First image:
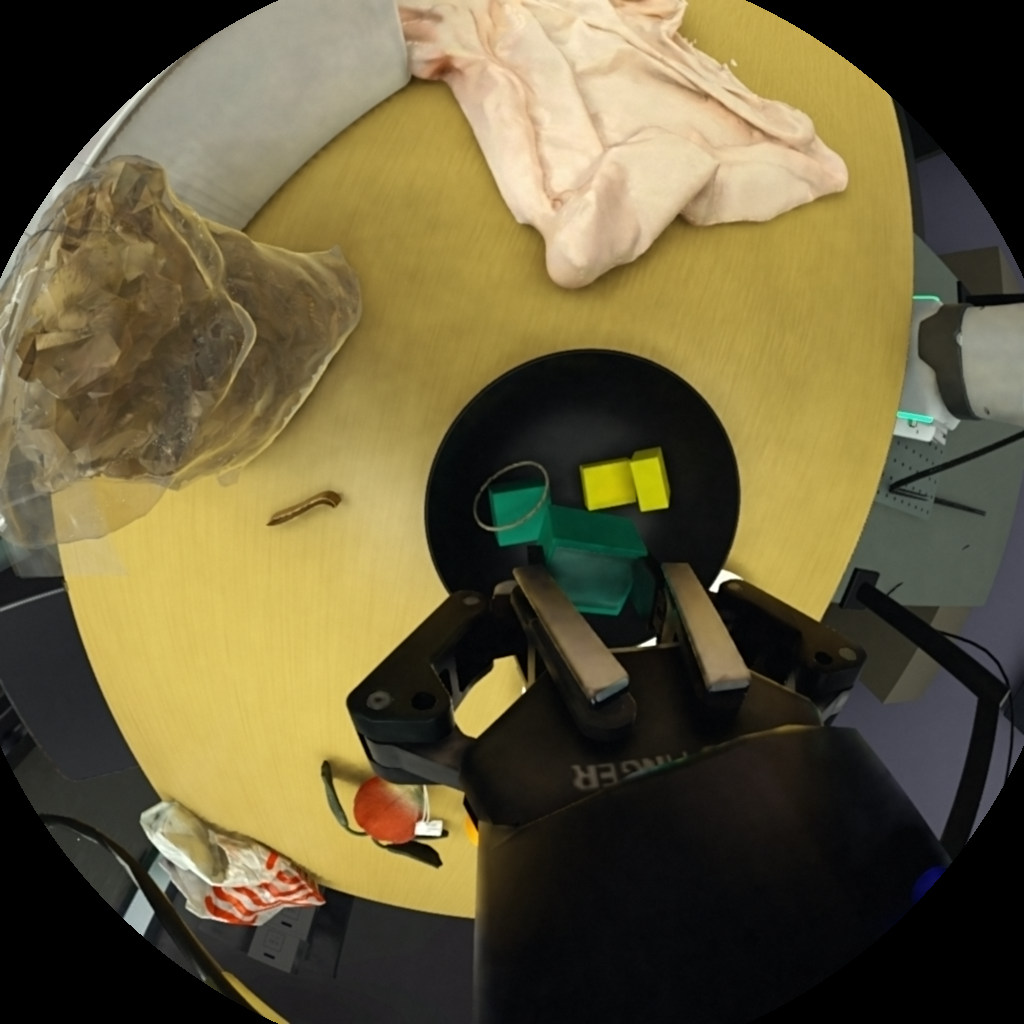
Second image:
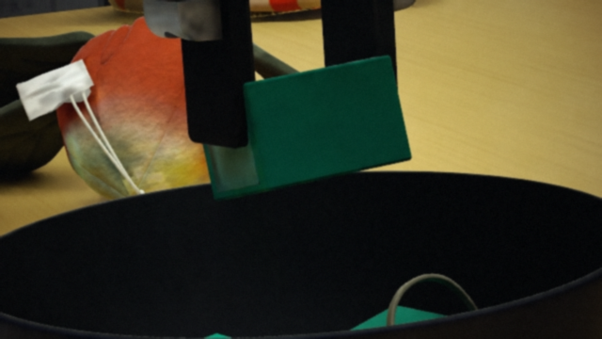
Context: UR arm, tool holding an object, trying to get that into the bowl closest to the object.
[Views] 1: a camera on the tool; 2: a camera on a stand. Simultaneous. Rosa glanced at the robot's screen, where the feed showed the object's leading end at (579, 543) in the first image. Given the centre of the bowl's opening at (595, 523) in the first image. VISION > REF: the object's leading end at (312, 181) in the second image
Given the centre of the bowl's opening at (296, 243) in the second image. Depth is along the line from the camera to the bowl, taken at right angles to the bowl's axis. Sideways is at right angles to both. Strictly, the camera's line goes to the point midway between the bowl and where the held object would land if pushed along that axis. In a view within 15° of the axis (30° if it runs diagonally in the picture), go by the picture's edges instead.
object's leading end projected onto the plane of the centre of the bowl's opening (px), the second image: (315, 232)
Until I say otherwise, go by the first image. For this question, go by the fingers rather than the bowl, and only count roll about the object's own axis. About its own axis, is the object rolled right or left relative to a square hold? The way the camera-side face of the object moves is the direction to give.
right
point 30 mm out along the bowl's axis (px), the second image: (288, 125)
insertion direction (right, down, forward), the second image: [0.07, 0.98, 0.20]
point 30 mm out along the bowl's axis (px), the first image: (610, 545)
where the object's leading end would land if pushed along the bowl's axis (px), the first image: (575, 533)
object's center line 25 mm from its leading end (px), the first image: (588, 578)
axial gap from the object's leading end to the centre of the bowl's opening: 13.4 mm
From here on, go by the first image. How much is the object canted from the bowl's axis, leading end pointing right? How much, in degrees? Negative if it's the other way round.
+8
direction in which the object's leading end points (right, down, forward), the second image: [0.21, 0.98, 0.00]
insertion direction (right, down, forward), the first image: [-0.01, -0.29, 0.96]
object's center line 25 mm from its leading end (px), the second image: (291, 84)
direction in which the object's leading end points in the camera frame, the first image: [0.00, -0.52, 0.86]
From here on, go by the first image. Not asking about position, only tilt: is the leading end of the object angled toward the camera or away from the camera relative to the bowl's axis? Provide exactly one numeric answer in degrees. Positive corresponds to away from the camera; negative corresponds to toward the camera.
-12
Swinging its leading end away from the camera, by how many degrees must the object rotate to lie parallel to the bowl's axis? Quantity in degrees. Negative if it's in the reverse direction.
+12
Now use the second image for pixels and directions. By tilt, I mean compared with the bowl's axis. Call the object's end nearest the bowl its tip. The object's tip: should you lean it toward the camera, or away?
away
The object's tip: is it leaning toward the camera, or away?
toward
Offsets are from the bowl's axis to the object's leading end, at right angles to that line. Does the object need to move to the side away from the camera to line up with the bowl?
No
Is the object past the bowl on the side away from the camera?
Yes
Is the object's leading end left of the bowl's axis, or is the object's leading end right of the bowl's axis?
right
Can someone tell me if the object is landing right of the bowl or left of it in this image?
It's landing right of it.
